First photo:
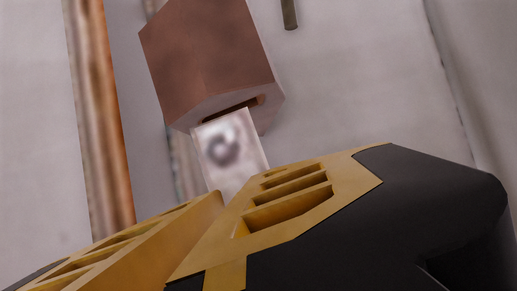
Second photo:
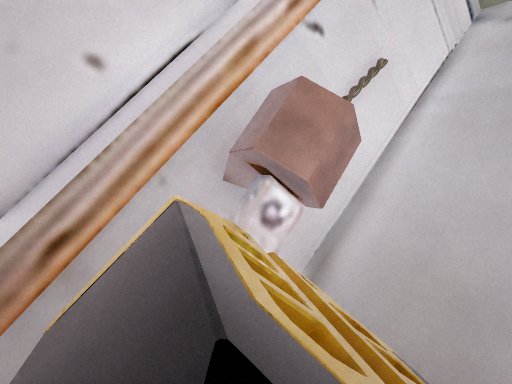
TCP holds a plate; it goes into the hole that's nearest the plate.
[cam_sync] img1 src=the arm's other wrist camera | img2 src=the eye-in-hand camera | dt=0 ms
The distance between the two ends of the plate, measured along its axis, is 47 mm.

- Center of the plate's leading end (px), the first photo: [216, 119]
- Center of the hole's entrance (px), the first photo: [229, 111]
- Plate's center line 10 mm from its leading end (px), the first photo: [230, 158]
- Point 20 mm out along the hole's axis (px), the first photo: [254, 182]
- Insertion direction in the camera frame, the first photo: [-0.33, -0.92, 0.20]
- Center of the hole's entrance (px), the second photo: [274, 180]
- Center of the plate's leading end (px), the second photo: [284, 189]
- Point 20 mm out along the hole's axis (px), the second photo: [239, 235]
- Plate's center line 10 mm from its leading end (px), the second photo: [265, 219]
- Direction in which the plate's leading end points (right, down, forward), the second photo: [0.54, -0.82, 0.21]
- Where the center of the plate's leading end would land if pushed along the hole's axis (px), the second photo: [291, 177]
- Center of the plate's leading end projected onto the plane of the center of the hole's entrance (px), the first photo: [211, 104]

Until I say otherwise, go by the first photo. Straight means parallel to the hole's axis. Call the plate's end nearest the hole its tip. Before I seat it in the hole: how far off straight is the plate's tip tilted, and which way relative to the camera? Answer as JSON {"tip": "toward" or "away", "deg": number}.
{"tip": "toward", "deg": 2}

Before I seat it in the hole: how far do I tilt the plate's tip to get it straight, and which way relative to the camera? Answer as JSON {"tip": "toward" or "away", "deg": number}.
{"tip": "away", "deg": 2}

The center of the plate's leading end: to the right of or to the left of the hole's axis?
Left

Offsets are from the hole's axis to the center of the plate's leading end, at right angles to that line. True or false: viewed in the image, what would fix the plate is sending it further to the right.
True

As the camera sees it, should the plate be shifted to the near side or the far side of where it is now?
the far side

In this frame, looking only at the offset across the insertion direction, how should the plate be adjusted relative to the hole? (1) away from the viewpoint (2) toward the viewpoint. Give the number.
1
